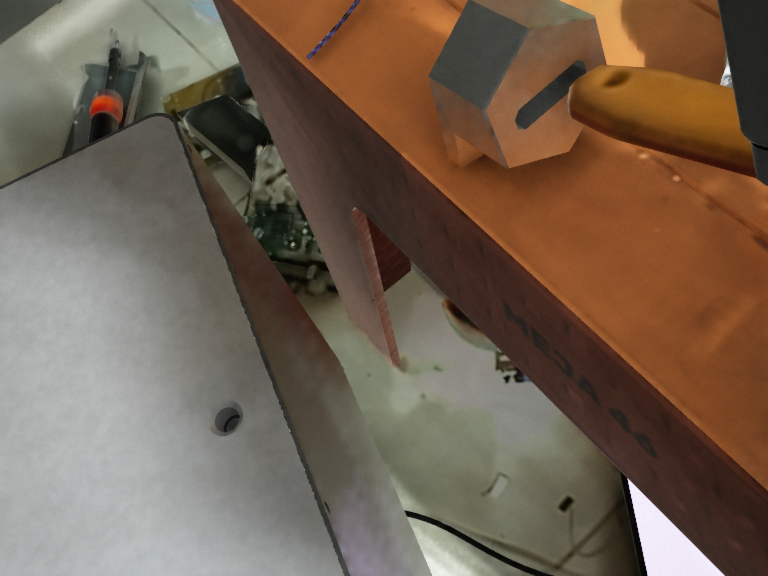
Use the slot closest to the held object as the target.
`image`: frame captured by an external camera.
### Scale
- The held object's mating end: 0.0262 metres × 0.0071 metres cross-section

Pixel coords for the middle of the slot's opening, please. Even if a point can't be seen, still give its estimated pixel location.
(551, 95)
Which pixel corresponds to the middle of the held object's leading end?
(577, 83)
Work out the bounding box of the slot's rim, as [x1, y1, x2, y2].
[515, 60, 585, 129]
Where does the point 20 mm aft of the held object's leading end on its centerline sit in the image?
(637, 102)
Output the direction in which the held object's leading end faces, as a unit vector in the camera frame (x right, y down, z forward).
[-0.64, -0.41, 0.65]
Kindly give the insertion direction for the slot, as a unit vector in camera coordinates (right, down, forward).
[-0.54, -0.52, 0.67]
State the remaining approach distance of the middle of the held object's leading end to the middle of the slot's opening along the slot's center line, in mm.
7 mm
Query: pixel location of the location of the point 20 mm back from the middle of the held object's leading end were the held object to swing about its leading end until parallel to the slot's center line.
(629, 110)
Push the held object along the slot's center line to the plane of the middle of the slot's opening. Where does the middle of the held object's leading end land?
(561, 75)
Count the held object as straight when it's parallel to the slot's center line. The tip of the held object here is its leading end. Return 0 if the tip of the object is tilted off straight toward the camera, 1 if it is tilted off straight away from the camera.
0
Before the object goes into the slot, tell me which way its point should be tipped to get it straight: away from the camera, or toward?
Away
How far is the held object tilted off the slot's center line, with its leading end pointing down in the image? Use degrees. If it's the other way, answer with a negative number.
8
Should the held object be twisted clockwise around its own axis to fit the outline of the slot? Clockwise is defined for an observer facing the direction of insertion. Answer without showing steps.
no
